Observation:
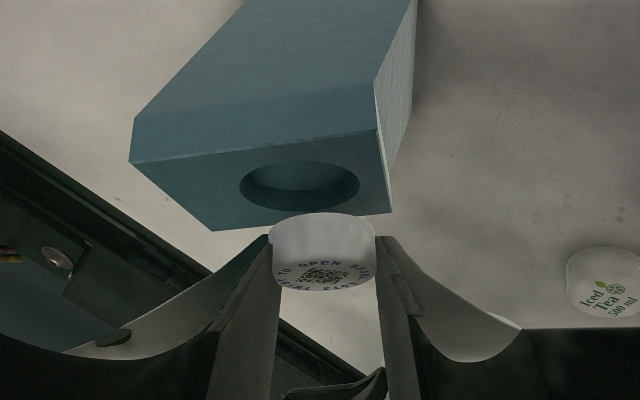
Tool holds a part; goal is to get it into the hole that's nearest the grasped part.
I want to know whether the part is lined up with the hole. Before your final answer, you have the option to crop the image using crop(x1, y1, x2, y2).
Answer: crop(160, 80, 440, 360)
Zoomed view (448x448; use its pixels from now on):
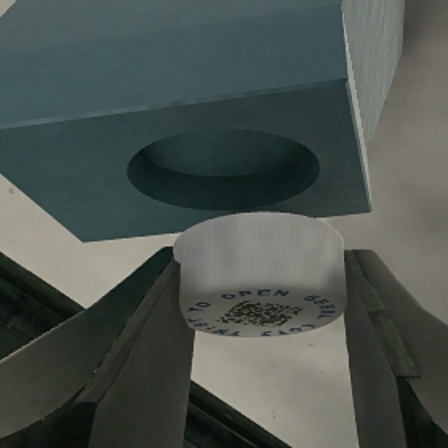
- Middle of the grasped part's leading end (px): (258, 247)
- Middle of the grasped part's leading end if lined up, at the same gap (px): (225, 242)
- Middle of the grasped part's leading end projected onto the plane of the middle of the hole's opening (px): (255, 180)
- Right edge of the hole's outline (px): (319, 171)

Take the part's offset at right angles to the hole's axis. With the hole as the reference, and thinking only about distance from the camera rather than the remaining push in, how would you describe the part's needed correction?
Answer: Closer to the camera
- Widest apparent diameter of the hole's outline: 193 px
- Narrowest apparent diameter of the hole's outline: 81 px
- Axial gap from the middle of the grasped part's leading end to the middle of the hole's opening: 13.1 mm
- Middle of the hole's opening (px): (223, 174)

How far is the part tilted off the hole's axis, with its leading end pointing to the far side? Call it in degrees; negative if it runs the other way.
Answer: 3

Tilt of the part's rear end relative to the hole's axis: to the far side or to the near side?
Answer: Near side
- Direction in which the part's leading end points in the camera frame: [-0.03, -0.90, 0.44]

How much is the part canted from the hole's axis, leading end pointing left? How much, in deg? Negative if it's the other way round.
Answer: 0
